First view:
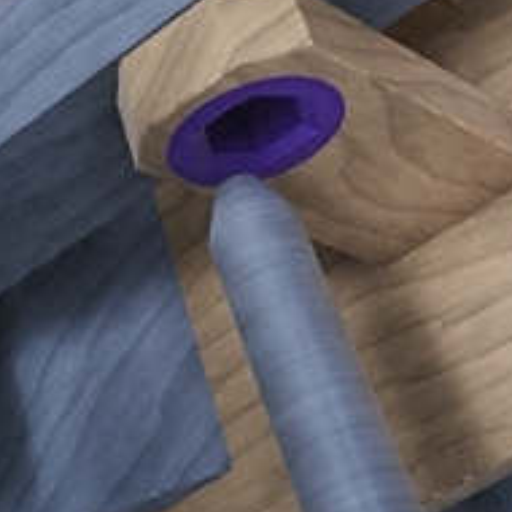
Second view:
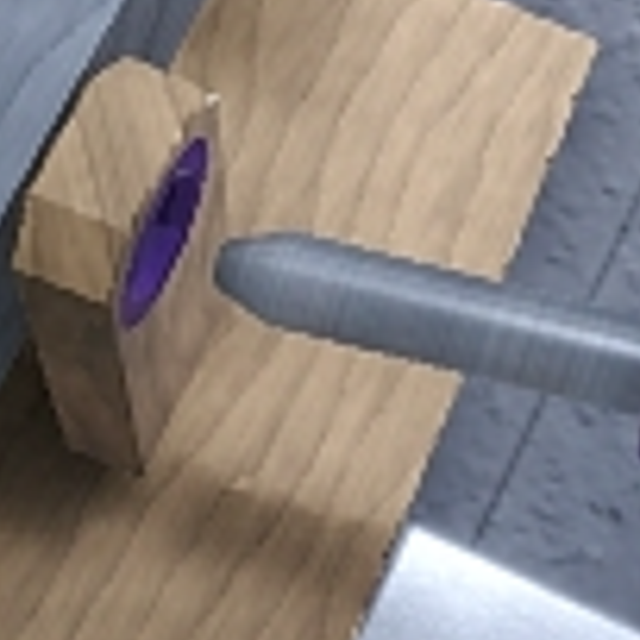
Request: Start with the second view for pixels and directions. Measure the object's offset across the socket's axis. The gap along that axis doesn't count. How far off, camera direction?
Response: 3.9 mm too close to the camera.

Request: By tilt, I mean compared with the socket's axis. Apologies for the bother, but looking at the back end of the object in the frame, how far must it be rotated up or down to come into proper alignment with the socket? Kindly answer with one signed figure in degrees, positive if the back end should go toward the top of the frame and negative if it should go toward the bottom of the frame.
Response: -8°

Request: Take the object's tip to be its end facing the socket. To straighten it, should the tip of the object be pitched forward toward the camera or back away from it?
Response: The tip should be pitched forward toward the camera.

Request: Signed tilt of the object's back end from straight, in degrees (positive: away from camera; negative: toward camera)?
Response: -4°
